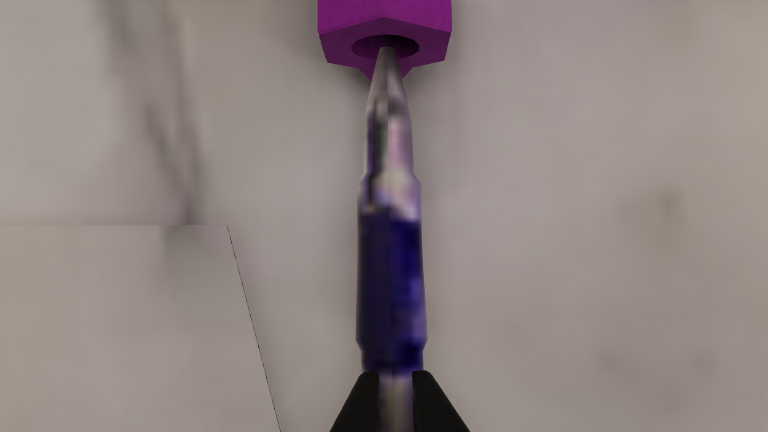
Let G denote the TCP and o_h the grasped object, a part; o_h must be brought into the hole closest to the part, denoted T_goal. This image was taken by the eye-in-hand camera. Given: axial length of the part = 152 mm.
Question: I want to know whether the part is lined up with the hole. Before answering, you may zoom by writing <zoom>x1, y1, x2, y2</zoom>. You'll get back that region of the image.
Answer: <zoom>250, 0, 570, 320</zoom>
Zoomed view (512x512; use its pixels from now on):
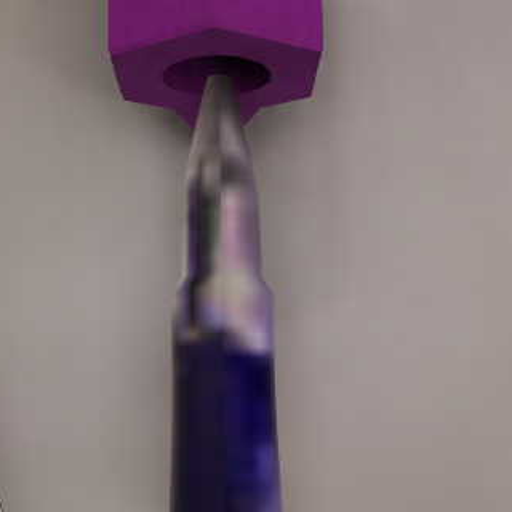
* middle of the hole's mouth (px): (216, 77)
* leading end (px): (218, 77)
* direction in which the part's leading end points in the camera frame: [-0.02, -1.00, 0.08]
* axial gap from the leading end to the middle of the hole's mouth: 0.7 mm
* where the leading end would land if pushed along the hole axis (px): (218, 72)
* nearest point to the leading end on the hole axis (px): (216, 83)
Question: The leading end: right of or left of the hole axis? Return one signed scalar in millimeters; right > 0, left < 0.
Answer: 0.3
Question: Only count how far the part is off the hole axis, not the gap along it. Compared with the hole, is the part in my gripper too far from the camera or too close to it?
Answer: It's too close to the camera.
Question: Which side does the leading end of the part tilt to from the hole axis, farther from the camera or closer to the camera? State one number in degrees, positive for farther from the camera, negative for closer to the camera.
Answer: -1
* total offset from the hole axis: 1.8 mm
